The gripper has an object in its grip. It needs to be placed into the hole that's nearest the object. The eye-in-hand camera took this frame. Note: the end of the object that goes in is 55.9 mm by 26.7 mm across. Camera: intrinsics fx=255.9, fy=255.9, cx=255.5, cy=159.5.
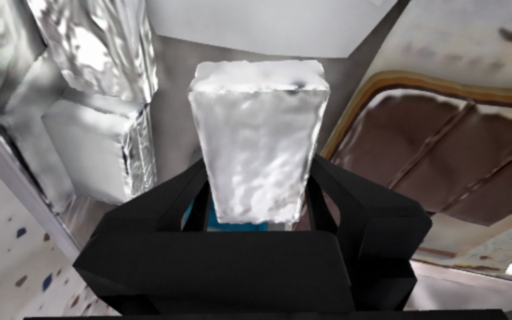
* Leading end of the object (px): [257, 210]
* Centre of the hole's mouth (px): [228, 212]
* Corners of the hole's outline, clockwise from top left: [197, 190], [265, 204], [262, 236], [187, 222]
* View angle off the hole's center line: 30.6°
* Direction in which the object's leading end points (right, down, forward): [0.00, 0.67, 0.74]
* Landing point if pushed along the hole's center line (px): [251, 226]
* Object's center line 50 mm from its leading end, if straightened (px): [275, 164]

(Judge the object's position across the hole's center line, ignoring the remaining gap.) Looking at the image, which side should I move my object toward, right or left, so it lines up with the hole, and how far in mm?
Left, 20.2 mm

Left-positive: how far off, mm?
-20.2 mm

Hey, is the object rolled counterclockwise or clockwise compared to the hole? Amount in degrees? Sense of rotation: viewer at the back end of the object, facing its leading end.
Counterclockwise, 5.7°

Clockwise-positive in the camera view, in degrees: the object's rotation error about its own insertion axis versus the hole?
-5.7°

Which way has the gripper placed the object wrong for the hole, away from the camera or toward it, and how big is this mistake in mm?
Toward the camera, 5.5 mm.

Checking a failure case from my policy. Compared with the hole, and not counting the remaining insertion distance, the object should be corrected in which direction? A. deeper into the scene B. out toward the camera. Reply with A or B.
A

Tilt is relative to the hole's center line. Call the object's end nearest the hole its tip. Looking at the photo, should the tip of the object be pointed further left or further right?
It should be pointed further left.

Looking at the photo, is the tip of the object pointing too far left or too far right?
It's pointing too far right.
